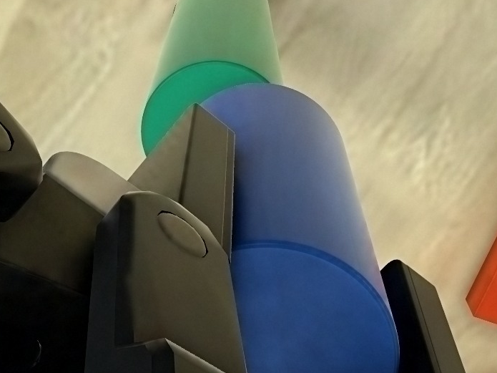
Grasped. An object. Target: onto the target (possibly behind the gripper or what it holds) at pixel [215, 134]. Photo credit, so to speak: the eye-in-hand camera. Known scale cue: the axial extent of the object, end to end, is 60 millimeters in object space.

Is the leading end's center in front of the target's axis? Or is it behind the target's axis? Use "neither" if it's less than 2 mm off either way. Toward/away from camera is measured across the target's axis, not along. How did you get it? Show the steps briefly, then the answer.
Leading end at (258, 165), target at (215, 134)
Gap along the axis ≈ 25.6 mm
Pushed straight on, it lands at (255, 117)
Its miss has a component of 17.0 px toward the viewer
Scale that way ≈ 4.86 px/mm
Offset = 17.0 / 4.86 = 3.5 mm
Answer: In front
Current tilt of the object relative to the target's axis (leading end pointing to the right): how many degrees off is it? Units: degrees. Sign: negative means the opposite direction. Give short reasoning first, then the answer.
Leading end at (258, 165)
50 mm back along its center line: (263, 318)
If it were straight, that would be at (268, 318)
The difference has a component of 4.2 px to the left
At about 8.43 px/mm, that's 4.2 / 8.43 = 0.5 mm
Its tail end leans asin(0.5 / 50) = 1° that way, so its leading end points to the right
Answer: 1
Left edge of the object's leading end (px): (171, 165)
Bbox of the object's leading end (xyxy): [171, 81, 345, 244]
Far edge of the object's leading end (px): (257, 244)
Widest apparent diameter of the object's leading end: 175 px
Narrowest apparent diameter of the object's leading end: 162 px
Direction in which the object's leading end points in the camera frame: [0.04, -0.34, 0.94]
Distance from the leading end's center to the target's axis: 8.5 mm
